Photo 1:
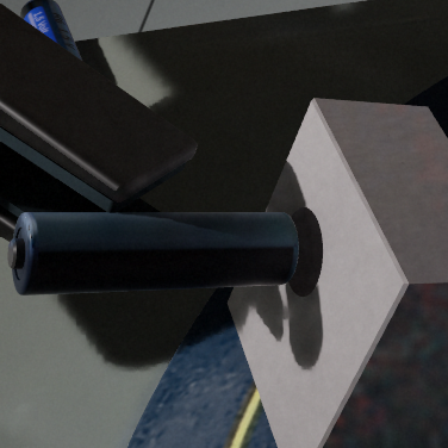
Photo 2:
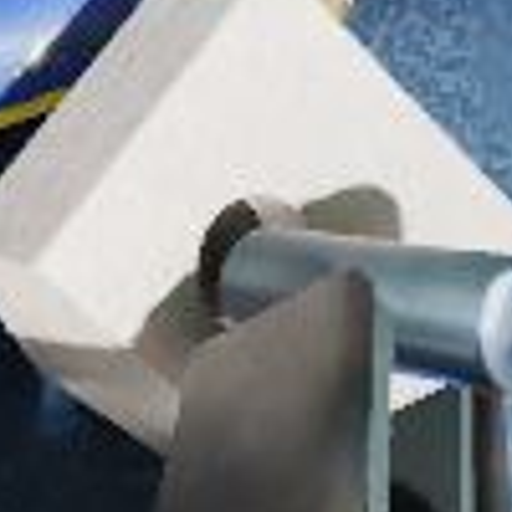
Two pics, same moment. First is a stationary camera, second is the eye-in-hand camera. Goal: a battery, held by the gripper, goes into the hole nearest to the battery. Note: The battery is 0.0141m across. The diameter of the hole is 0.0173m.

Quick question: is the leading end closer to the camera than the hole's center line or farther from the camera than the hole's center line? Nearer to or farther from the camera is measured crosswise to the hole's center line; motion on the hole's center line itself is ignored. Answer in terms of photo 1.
Farther
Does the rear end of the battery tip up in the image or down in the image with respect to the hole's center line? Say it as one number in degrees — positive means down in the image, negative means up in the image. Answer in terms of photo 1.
1
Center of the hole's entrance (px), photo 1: (302, 251)
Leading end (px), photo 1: (284, 248)
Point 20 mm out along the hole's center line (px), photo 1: (204, 252)
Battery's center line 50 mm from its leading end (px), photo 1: (13, 253)
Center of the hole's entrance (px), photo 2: (258, 264)
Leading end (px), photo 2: (266, 284)
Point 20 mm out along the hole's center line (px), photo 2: (352, 280)
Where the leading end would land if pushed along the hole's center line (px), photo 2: (254, 281)
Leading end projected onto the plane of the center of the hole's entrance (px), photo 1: (297, 248)
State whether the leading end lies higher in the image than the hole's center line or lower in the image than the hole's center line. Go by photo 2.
Lower
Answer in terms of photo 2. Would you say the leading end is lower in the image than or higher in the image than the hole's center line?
Lower
